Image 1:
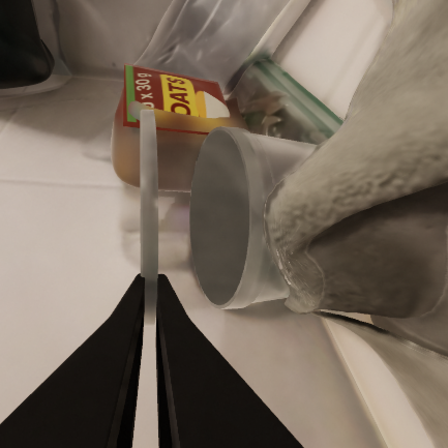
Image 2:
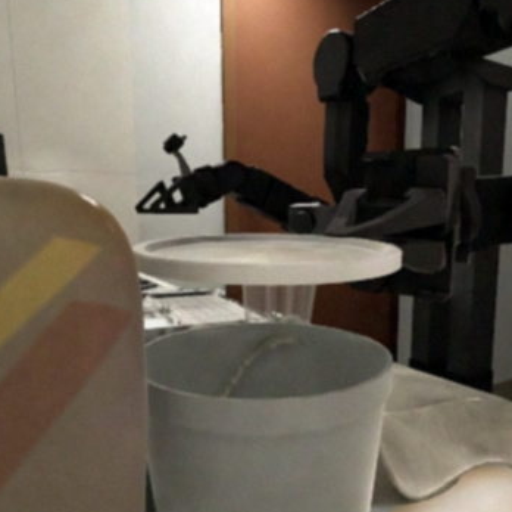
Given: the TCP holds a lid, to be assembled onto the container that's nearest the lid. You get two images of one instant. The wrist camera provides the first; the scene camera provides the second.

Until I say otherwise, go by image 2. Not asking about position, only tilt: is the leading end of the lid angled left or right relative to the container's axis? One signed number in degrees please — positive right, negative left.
-1
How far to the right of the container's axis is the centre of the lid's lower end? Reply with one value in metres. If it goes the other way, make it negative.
0.0023
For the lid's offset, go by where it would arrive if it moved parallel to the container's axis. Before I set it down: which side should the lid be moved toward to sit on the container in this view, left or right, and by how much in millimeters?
Left, 2.3 millimeters
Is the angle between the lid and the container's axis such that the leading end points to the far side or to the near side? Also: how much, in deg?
Far side, 4°
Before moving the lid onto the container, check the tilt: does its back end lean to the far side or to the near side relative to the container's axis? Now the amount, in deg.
Near side, 4°
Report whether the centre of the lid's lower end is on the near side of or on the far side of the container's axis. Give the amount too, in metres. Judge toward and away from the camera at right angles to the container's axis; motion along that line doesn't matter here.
Far side, 0.0103 m
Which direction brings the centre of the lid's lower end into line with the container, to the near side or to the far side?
Near side
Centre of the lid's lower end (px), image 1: (151, 214)
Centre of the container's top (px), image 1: (210, 215)
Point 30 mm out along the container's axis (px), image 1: (165, 214)
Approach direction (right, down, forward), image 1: [0.99, 0.03, 0.14]
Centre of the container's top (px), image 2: (261, 350)
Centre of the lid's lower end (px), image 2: (265, 259)
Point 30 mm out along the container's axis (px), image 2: (261, 283)
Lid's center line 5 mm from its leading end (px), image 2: (265, 248)
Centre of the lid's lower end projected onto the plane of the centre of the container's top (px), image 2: (266, 344)
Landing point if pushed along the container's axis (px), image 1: (215, 215)
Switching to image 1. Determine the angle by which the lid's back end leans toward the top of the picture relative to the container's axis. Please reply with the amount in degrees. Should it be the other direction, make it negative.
-1
